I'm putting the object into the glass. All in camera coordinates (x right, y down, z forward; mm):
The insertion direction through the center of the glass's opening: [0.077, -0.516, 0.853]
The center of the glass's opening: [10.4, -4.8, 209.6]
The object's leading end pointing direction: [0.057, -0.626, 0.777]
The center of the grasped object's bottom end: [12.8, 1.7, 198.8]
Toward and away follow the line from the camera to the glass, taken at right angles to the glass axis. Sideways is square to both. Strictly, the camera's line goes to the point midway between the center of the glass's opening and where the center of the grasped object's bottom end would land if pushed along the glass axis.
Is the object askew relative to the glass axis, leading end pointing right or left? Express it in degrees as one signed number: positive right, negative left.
-1.3
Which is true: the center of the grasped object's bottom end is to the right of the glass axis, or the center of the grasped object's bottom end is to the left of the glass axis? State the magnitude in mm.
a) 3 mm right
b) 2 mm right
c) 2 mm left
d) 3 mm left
a
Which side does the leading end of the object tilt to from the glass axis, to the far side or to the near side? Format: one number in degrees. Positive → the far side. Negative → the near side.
-7.6
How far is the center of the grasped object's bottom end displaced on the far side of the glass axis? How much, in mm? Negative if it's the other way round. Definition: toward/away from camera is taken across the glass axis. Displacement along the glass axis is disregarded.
0
